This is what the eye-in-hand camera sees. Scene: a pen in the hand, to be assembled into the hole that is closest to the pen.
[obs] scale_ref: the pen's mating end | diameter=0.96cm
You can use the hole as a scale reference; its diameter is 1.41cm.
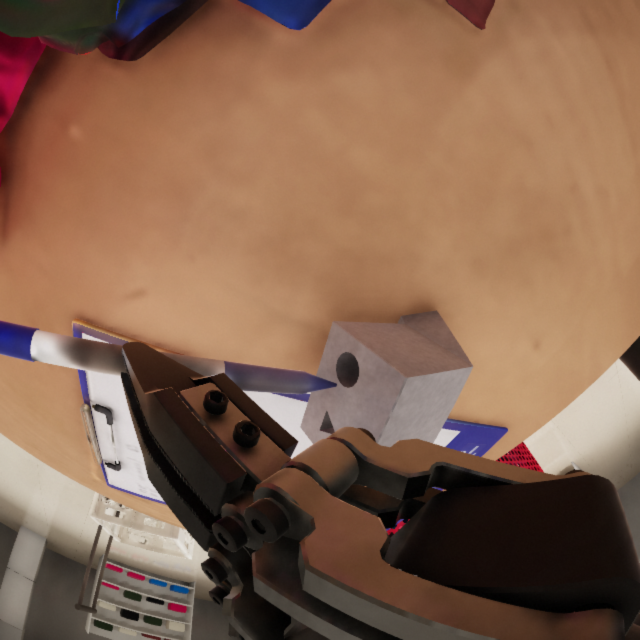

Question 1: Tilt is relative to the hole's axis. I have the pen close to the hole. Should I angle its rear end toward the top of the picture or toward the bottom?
Bottom
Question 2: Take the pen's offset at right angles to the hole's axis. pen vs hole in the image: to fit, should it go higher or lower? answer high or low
high
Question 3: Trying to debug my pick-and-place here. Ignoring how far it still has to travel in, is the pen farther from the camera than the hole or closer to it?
Farther
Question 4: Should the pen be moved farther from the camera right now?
No
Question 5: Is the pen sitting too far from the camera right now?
Yes
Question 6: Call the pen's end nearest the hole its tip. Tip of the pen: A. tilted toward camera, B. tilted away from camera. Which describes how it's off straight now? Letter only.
A
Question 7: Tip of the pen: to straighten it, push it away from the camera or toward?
Away
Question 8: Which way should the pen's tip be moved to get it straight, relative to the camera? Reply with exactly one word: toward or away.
away
